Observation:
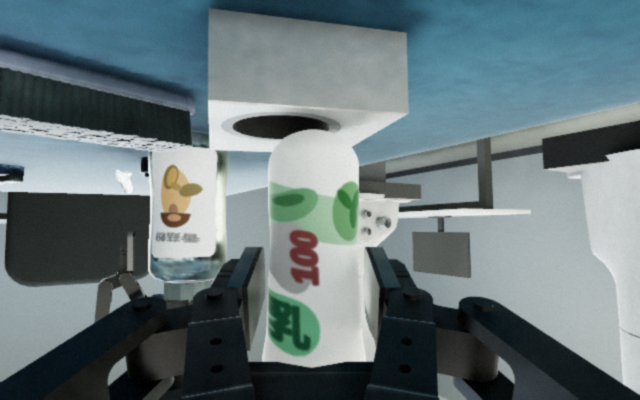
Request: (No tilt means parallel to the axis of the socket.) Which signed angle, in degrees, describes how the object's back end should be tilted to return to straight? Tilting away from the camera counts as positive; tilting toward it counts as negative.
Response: +13°
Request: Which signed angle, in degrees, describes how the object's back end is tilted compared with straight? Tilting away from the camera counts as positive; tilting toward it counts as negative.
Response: -13°
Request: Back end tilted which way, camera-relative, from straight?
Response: Toward the camera.
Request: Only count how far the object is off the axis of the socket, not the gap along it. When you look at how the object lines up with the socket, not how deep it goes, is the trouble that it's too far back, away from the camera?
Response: No
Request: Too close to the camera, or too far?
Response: Too close.
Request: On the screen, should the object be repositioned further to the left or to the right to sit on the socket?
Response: It should be repositioned further to the left.
